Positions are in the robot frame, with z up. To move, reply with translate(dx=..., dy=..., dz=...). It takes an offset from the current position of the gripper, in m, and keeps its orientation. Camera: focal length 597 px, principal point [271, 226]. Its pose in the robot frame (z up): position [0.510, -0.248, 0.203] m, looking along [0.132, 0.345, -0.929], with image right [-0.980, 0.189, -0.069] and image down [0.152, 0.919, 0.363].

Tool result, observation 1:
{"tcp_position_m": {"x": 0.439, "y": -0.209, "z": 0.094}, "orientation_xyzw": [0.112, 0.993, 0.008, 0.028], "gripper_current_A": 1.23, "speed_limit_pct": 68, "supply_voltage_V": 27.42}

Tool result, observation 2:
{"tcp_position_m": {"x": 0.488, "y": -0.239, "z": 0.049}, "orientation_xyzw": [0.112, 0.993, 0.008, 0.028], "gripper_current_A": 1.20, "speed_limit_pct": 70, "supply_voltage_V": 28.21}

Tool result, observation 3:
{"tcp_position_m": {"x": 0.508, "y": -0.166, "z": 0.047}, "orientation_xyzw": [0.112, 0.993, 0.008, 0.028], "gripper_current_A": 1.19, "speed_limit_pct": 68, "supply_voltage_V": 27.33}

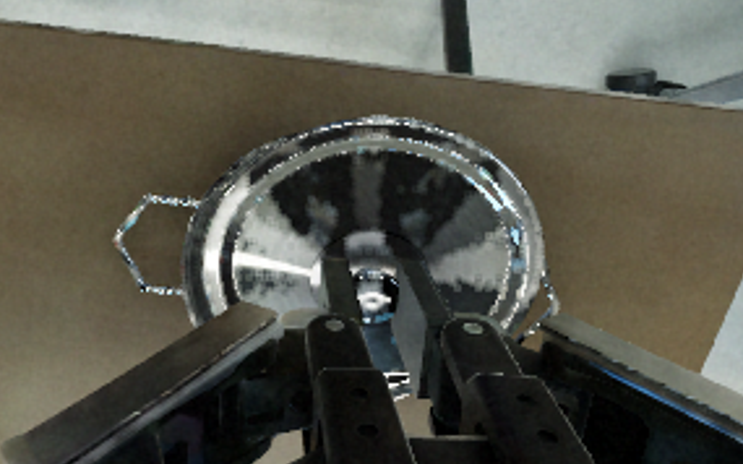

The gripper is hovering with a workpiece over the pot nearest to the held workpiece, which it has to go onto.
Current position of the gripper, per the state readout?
{"x": 0.508, "y": -0.166, "z": 0.047}

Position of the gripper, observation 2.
{"x": 0.488, "y": -0.239, "z": 0.049}

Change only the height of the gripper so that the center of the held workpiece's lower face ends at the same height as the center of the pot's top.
translate(dx=0.000, dy=0.000, dz=-0.010)

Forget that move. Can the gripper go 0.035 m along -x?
translate(dx=-0.035, dy=0.000, dz=0.000)
